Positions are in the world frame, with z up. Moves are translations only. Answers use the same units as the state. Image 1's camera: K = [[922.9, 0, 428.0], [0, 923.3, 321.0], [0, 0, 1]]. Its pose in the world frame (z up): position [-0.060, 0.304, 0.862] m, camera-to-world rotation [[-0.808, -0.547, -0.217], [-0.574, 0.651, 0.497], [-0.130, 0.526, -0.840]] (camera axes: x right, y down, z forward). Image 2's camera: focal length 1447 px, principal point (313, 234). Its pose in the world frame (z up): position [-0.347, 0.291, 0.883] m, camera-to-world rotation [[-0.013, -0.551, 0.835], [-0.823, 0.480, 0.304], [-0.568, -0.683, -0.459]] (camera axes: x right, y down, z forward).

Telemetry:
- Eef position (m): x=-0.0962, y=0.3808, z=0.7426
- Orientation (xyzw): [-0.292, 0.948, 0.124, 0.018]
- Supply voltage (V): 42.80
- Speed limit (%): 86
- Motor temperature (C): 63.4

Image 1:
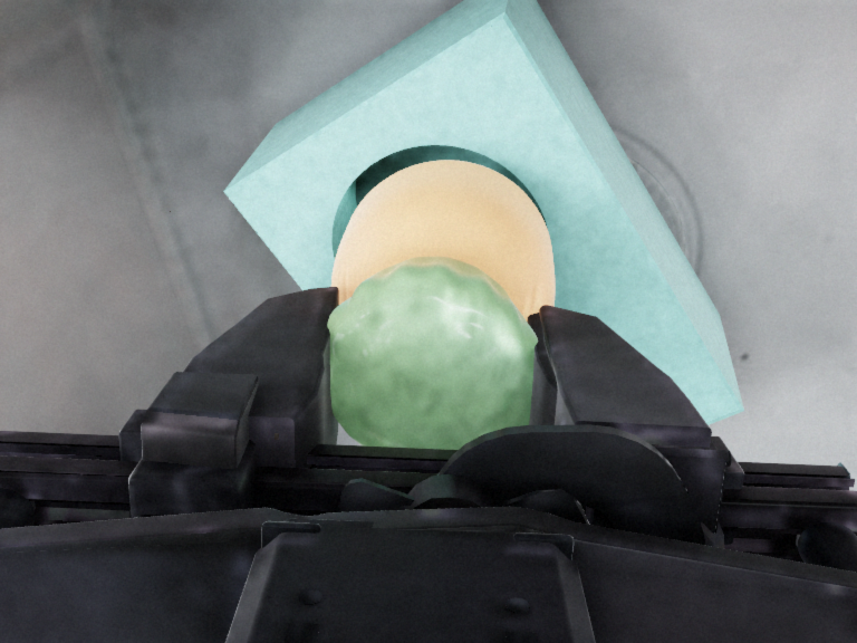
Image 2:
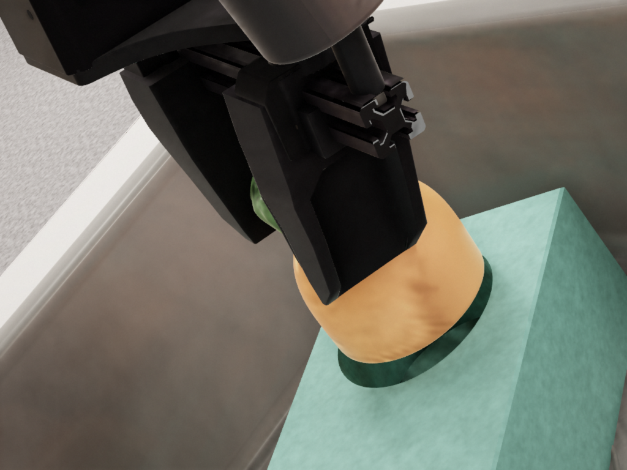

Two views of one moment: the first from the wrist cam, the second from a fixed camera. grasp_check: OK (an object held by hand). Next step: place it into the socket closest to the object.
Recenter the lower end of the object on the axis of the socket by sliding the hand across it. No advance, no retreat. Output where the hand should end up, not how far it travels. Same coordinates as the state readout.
x=-0.0951, y=0.3826, z=0.7426
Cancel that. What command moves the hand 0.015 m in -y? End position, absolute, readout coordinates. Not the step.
x=-0.0962, y=0.3658, z=0.7426
